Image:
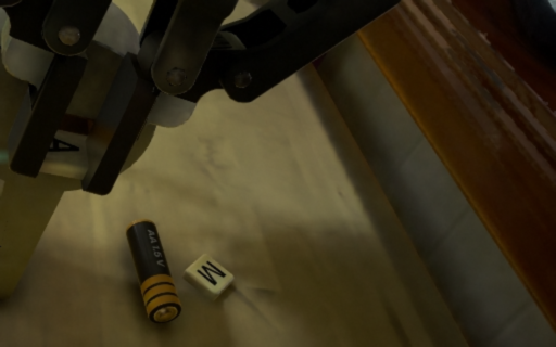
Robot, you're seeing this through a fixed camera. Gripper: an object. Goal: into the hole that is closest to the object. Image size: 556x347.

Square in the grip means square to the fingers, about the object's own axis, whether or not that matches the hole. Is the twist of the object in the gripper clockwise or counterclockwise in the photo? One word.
counterclockwise

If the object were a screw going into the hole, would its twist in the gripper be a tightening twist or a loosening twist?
It would be a loosening twist of 6 degrees.

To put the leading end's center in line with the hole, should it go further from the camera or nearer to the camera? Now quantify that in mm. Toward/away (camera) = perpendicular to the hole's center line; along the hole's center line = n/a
nearer, 3.0 mm

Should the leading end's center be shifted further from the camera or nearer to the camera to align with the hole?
nearer

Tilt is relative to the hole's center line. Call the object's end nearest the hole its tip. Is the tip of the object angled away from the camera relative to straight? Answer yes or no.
yes

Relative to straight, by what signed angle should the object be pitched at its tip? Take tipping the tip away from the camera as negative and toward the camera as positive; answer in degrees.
+6°

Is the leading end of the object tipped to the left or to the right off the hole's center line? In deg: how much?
0°

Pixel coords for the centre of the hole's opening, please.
[60, 121]

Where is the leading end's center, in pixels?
[58, 134]

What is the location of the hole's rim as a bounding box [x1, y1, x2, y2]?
[24, 106, 94, 134]

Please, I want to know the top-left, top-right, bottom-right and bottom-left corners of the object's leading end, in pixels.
[28, 121], [91, 135], [86, 147], [25, 134]

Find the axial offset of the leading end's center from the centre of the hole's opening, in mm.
3.1 mm

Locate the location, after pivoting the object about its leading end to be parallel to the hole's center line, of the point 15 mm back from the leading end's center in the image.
[60, 166]

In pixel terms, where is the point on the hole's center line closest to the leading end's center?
[60, 127]

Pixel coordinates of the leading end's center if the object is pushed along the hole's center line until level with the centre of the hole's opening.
[58, 128]
